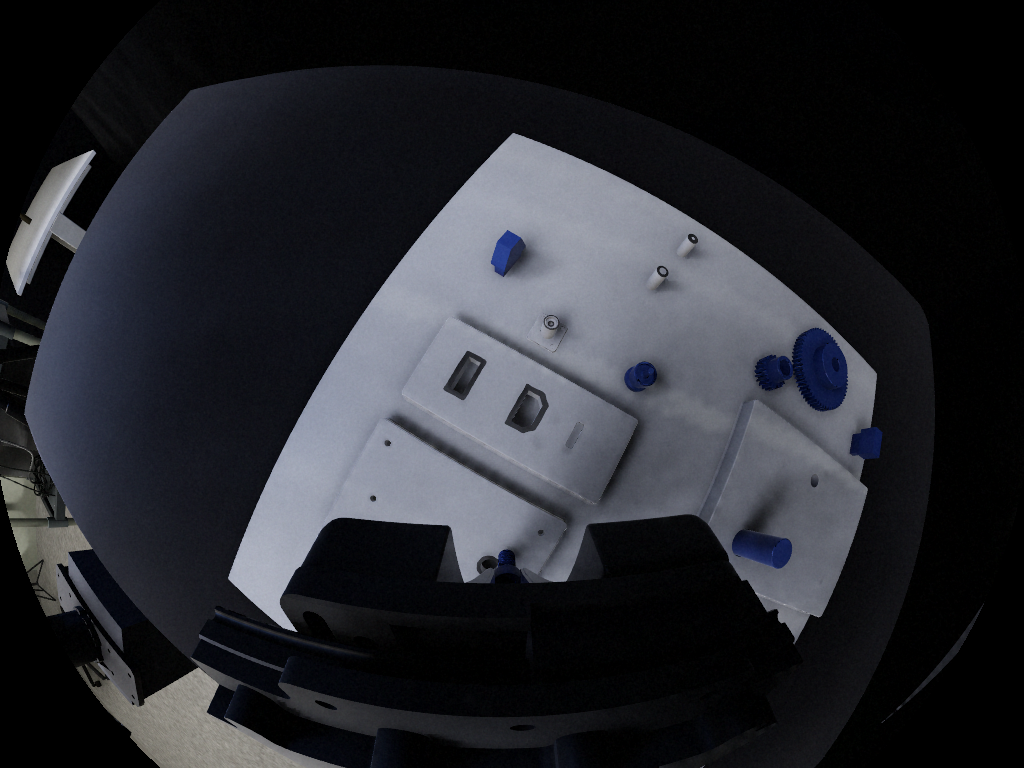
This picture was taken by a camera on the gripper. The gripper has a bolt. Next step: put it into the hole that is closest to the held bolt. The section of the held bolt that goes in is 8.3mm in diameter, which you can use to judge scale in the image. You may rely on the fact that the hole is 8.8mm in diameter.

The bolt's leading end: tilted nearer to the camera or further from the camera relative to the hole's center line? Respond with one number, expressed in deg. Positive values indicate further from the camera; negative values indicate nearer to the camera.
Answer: -12
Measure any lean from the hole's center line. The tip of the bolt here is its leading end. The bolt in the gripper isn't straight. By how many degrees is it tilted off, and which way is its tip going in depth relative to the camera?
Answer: 12°, tip toward the camera
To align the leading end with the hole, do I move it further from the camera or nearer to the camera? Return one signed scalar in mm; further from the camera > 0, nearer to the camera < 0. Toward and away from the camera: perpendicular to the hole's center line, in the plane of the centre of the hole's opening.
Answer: +7
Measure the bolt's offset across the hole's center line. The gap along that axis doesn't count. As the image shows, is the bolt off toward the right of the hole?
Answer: Yes
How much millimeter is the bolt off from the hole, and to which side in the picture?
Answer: 9 mm to the right
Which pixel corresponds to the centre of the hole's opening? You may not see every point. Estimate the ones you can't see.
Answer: [489, 567]
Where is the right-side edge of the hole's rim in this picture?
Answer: [498, 567]
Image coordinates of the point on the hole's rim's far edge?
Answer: [489, 575]
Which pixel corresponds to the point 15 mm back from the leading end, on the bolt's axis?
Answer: [507, 570]
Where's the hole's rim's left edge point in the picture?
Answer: [480, 567]
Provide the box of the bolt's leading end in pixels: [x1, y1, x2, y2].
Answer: [498, 548, 514, 563]
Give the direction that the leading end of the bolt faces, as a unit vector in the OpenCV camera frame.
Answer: [-0.03, -0.01, 1.00]
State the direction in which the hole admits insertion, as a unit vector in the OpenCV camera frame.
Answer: [-0.03, 0.20, 0.98]
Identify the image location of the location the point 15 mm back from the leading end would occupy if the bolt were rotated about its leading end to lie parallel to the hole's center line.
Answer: [507, 564]
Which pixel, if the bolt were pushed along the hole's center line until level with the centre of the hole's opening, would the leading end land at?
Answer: [506, 555]
